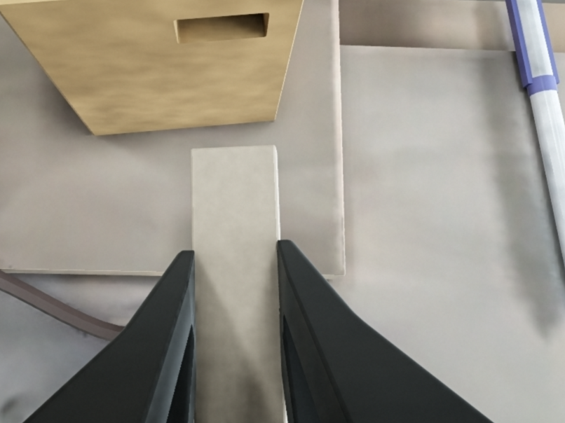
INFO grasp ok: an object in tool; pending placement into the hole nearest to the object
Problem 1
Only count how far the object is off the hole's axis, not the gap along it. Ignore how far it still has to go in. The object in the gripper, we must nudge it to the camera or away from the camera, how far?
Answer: To the camera, 7 mm.
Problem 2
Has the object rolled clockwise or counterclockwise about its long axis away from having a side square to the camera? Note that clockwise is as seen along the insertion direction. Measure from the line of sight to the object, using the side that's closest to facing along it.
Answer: Counterclockwise
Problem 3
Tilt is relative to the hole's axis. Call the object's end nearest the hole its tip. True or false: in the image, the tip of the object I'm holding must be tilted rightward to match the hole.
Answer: False
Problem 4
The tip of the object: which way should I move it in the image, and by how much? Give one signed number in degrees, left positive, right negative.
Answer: 4°
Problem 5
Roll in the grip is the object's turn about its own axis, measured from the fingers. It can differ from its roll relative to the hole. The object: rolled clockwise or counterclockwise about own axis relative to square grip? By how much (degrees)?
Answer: 7 degrees counterclockwise
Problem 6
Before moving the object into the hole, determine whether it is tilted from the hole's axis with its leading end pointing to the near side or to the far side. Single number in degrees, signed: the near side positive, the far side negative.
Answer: 7
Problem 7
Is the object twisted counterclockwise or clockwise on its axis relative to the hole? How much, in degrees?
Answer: 8 degrees counterclockwise
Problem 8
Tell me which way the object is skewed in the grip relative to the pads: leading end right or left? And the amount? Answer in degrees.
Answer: 0 degrees
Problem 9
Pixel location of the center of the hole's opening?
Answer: [221, 28]
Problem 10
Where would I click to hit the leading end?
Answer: [234, 149]
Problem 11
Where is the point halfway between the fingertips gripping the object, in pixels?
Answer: [235, 268]
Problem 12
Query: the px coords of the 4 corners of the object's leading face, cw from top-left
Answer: [189, 148], [275, 144], [277, 150], [197, 154]
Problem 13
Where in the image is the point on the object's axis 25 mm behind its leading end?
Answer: [237, 267]
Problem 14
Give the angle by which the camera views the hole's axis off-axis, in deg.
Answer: 60
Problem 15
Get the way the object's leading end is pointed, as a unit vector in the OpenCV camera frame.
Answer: [-0.03, -0.99, 0.16]
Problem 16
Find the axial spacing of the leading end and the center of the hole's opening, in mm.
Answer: 25
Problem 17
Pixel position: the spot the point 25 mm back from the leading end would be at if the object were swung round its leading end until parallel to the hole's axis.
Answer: [246, 266]
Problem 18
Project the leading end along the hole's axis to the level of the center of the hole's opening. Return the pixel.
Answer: [224, 44]
